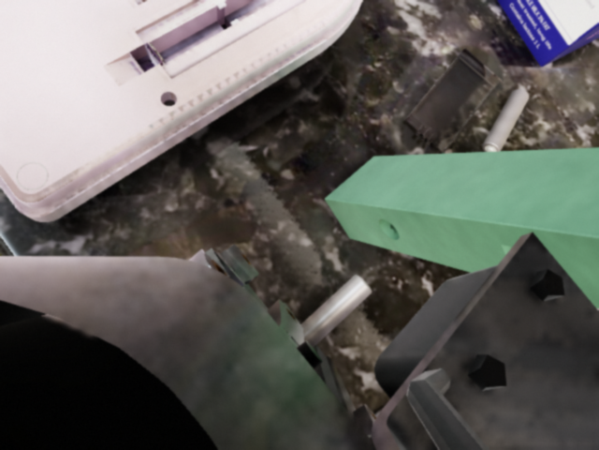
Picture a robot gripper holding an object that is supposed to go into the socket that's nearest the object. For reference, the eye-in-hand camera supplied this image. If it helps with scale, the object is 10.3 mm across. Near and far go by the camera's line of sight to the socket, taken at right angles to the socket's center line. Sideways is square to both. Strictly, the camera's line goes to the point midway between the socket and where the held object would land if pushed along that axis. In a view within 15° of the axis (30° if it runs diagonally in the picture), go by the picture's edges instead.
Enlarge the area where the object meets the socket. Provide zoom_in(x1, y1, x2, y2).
zoom_in(300, 150, 500, 350)
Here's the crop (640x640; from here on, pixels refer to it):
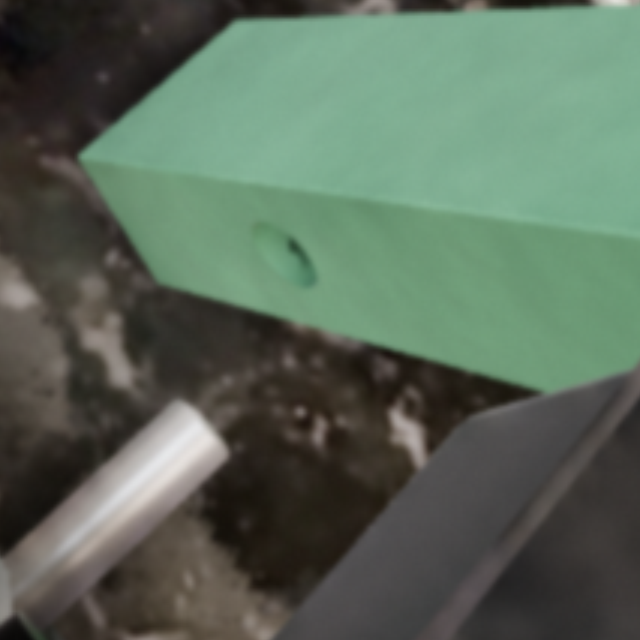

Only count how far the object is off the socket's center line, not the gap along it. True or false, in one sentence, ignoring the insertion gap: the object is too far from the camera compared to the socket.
True, it is too far from the camera.

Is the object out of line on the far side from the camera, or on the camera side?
On the far side from the camera, 9.5 mm.

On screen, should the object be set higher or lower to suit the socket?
higher

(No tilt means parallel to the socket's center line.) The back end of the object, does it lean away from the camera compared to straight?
Yes

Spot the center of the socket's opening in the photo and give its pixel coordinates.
(283, 254)

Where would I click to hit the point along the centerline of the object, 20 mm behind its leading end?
(95, 527)

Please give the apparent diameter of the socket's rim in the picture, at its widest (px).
86

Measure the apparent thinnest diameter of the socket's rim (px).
35

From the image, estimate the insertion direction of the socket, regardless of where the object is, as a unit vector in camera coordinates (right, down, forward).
[0.73, -0.63, 0.27]

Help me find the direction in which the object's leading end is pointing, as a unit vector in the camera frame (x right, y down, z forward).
[0.75, -0.66, 0.12]

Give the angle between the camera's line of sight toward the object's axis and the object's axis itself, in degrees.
82

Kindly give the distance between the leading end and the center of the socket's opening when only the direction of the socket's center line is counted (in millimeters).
21.0

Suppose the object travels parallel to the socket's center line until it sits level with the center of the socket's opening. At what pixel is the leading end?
(311, 323)
